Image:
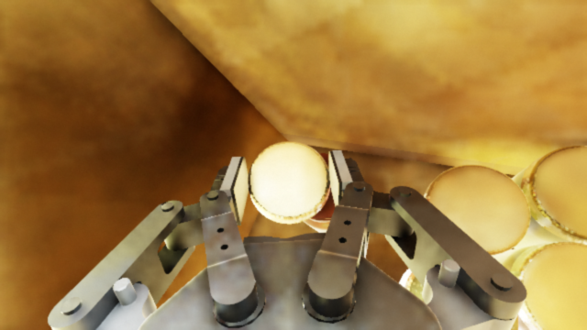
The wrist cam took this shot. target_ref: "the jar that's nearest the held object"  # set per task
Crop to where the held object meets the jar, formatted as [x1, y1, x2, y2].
[190, 90, 360, 260]
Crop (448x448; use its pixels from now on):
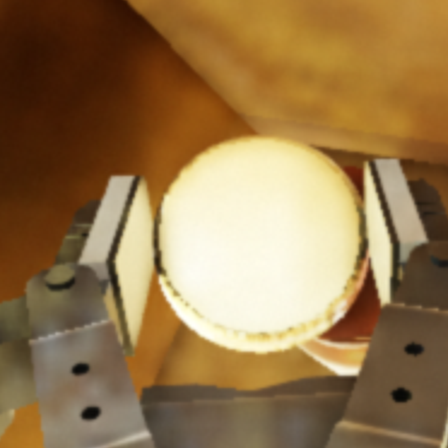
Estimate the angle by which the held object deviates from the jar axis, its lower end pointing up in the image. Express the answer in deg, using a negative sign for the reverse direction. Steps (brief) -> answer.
Lower end at (261, 245)
10 mm back along its center line: (259, 232)
If it were straight, that would be at (249, 233)
The difference has a component of 0.1 px up in the image
At about 4.18 px/mm, that's 0.1 / 4.18 = 0.0 mm
Its top leans asin(0.0 / 10) = 0° that way
Final answer: 0
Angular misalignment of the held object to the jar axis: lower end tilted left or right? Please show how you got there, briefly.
Lower end at (261, 245)
10 mm back along its center line: (259, 232)
If it were straight, that would be at (249, 233)
The difference has a component of 9.9 px right
At about 4.21 px/mm, that's 9.9 / 4.21 = 2.4 mm
Its top leans asin(2.4 / 10) = 14° that way, so its lower end points left
Final answer: Left
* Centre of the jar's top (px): (342, 249)
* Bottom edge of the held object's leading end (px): (261, 353)
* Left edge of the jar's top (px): (256, 255)
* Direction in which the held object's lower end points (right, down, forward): [0.04, 0.35, 0.93]
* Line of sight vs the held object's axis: 17°
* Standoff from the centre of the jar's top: 8.4 mm
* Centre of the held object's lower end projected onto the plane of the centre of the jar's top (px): (271, 255)
